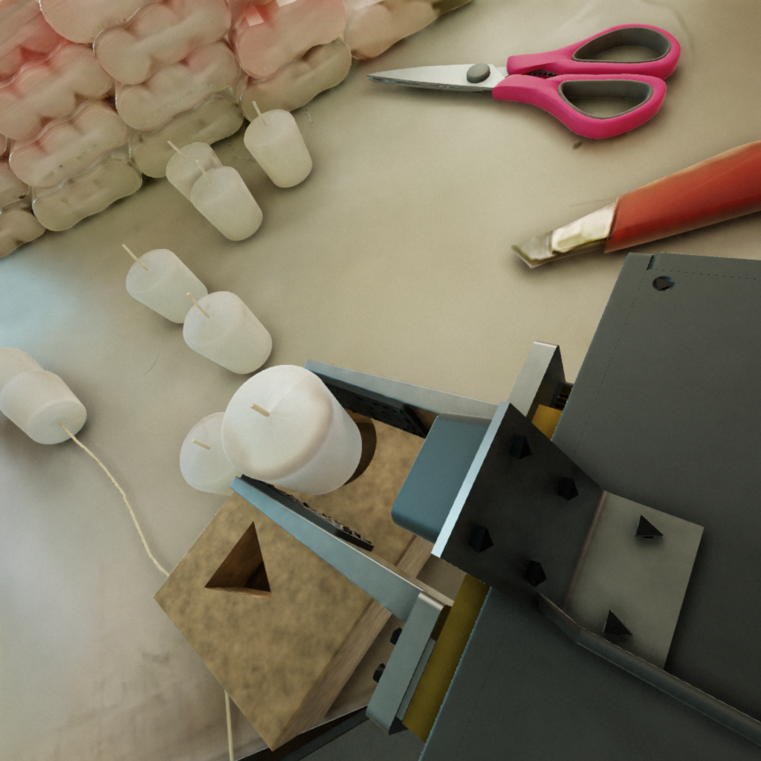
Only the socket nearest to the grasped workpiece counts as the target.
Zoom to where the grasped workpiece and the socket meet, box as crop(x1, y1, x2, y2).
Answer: crop(190, 370, 450, 630)
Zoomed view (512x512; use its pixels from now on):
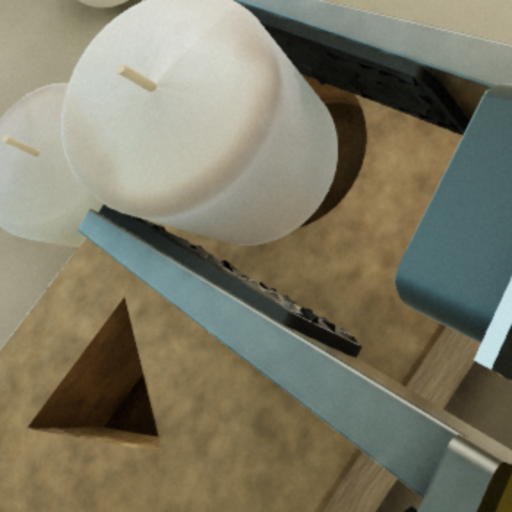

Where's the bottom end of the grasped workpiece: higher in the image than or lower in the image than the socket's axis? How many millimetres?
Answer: Lower, 9 mm

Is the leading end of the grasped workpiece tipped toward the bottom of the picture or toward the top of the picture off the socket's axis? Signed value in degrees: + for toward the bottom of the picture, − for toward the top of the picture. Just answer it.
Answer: 1.3

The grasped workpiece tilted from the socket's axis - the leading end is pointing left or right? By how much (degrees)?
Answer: Right, 0.1°
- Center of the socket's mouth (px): (284,144)
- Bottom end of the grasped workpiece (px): (260,160)
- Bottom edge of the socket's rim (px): (280,231)
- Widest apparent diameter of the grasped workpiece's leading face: 173 px
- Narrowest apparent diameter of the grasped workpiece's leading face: 148 px
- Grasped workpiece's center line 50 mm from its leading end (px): (123,67)
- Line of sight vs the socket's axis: 27.8°
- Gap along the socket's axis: 20 mm
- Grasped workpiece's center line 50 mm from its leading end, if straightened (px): (123,74)
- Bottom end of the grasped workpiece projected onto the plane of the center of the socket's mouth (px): (297,183)
